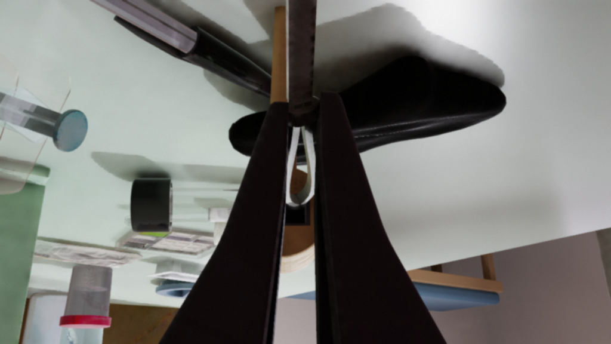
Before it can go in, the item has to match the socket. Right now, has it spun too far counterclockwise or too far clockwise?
counterclockwise

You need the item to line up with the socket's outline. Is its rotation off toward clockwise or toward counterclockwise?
It's off toward counterclockwise.

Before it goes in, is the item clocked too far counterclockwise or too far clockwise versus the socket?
counterclockwise

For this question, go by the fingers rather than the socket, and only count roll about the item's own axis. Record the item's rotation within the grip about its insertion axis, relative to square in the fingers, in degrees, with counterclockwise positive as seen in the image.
+20°

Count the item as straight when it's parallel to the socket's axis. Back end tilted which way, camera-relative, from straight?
Away from the camera.

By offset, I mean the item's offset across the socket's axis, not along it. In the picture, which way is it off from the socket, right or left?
right
